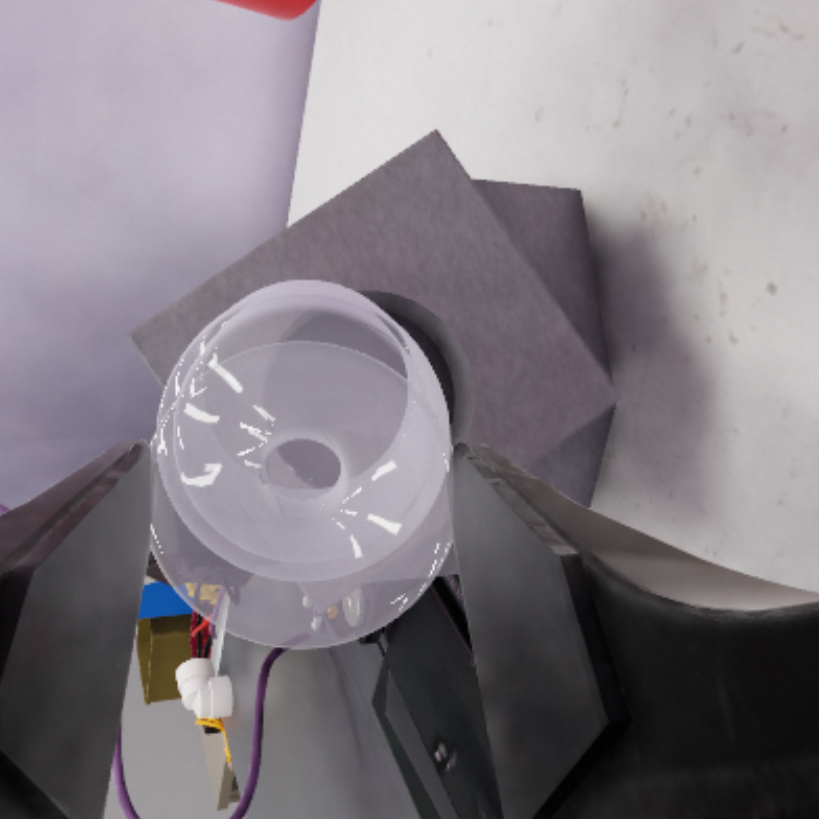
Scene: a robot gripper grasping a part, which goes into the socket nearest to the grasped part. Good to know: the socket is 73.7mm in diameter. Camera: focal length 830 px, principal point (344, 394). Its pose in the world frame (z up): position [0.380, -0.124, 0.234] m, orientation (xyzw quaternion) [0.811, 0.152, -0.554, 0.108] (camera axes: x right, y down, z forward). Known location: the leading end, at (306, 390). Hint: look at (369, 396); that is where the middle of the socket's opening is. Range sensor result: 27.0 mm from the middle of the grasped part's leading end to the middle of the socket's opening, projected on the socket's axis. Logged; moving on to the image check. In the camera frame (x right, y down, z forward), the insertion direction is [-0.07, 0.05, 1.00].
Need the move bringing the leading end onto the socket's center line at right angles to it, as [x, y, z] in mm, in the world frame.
[6.5, 1.6, -21.6]

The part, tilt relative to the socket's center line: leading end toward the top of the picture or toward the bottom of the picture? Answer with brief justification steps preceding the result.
Leading end at (306, 390)
50 mm back along its center line: (304, 425)
If it were straight, that would be at (311, 380)
The difference has a component of 44.9 px toward the bottom of the picture
At about 3.99 px/mm, that's 44.9 / 3.99 = 11.3 mm
Its tail end leans asin(11.3 / 50) = 13° that way, so its leading end points toward the top of the picture
Answer: Up

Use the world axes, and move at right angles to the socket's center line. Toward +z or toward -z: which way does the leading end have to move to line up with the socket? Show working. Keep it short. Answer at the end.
Move to the right ≈ 22.6 mm, along [0.28, 0.10, -0.96]
Move toward the bottom of the picture ≈ 0.7 mm, along [0.41, -0.91, 0.02]
z: 22.6 × -0.96 + 0.7 × 0.02 = -21.7 mm
Answer: -z

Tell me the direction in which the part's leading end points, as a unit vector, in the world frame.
[-0.93, -0.17, -0.32]

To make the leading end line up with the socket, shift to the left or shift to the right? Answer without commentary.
Right

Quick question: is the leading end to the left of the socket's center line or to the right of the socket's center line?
Left

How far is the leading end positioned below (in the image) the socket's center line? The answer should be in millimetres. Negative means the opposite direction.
-0.7

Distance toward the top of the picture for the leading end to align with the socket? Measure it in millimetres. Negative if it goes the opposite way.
-0.7

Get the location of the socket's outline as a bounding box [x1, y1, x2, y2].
[262, 291, 474, 503]

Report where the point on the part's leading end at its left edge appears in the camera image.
(195, 389)

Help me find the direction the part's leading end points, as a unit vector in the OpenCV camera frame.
[-0.04, -0.18, 0.98]

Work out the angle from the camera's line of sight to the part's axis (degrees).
10

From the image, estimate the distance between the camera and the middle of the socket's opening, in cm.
28.6 cm

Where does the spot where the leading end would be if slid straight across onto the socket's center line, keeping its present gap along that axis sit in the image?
(378, 393)

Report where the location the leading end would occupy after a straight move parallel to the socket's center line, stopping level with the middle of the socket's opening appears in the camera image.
(303, 394)
